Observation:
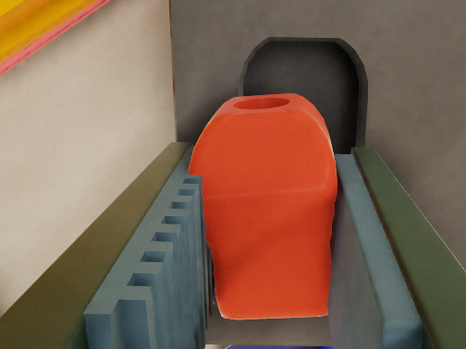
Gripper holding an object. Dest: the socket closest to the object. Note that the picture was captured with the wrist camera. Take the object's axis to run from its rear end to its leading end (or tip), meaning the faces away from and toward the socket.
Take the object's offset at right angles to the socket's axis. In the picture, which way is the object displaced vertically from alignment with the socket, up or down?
Down
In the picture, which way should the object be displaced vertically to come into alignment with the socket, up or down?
Up
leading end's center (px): (272,200)
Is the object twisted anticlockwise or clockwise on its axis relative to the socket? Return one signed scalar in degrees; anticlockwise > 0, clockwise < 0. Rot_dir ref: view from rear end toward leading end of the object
5
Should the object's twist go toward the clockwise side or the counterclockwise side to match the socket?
clockwise
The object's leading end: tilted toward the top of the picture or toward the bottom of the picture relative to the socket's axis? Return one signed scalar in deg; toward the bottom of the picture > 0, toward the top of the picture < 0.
-7
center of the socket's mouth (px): (301,150)
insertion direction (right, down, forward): [0.00, -0.31, 0.95]
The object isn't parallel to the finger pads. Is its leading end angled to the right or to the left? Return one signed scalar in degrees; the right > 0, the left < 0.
1
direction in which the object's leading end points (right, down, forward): [0.03, -0.42, 0.91]
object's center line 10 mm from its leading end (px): (270,224)
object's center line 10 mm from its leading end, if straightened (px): (271,216)
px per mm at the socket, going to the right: 5.7
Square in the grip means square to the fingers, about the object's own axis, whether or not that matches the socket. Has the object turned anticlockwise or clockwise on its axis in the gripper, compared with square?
anticlockwise
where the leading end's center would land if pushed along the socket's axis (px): (273,191)
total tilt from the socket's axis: 7 deg
